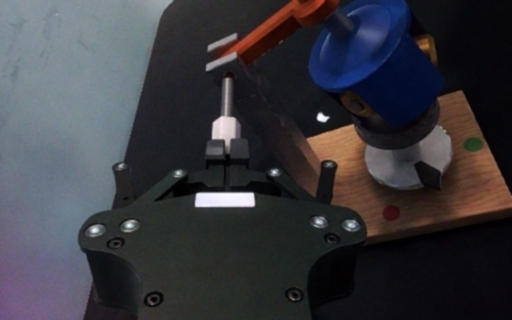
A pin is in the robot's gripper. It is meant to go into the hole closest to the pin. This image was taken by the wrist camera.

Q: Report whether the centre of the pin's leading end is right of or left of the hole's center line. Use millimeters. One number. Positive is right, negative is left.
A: -0.8
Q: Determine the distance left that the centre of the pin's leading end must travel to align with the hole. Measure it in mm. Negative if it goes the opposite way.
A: -0.8
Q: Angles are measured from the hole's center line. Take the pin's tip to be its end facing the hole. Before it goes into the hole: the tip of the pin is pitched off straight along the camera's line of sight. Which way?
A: Toward the lens
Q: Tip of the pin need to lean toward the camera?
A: No
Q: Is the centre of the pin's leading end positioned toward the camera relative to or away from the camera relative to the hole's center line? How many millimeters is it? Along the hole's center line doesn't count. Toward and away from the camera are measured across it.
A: 5.3 mm toward
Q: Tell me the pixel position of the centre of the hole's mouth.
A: (229, 76)
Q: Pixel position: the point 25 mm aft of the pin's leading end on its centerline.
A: (226, 118)
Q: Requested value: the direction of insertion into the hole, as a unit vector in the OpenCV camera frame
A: [-0.01, -0.82, 0.57]
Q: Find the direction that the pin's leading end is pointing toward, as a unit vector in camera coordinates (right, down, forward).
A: [-0.01, -0.88, 0.48]
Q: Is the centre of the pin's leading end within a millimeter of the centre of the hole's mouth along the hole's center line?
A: no
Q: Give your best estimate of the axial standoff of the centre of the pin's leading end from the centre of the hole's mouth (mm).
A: 8.6
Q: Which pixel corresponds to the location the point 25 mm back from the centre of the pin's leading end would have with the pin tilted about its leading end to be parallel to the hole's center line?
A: (226, 114)
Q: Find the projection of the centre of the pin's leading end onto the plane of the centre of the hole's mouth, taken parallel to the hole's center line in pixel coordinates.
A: (228, 69)
